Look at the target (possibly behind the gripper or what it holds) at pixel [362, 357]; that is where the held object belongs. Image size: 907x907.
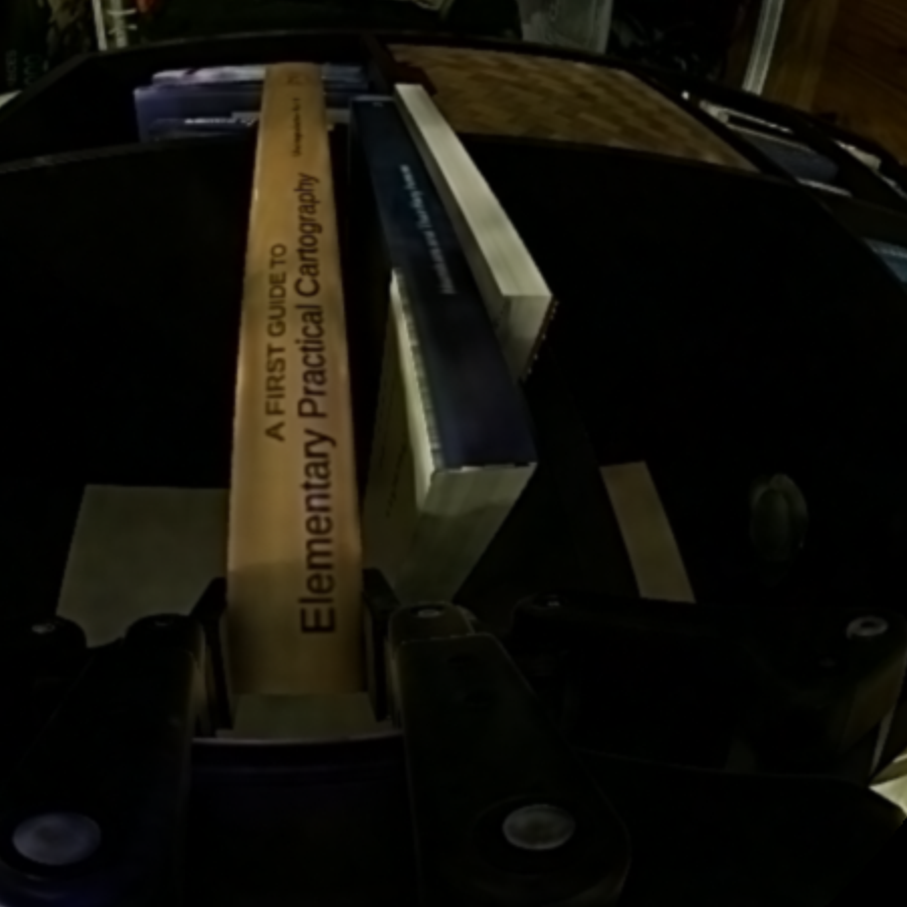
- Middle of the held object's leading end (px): (331, 376)
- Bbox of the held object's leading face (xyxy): [320, 63, 369, 692]
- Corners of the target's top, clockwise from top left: (349, 95), (431, 470), (367, 653), (344, 327)
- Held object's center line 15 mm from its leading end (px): (295, 377)
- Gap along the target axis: 16.1 mm
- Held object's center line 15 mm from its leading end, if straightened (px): (295, 377)
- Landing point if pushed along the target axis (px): (370, 375)

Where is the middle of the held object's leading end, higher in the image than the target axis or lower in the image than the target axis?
Lower

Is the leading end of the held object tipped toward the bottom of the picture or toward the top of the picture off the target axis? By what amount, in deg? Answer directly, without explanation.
0.1° up

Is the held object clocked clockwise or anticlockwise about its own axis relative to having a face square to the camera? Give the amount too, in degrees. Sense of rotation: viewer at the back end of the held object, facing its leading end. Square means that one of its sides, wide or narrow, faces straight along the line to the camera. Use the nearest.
32.9° anticlockwise

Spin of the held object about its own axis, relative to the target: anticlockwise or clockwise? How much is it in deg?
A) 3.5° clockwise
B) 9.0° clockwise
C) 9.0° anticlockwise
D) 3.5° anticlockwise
B

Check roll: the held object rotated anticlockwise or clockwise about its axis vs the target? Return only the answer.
Clockwise
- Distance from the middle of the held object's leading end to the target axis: 31.0 mm
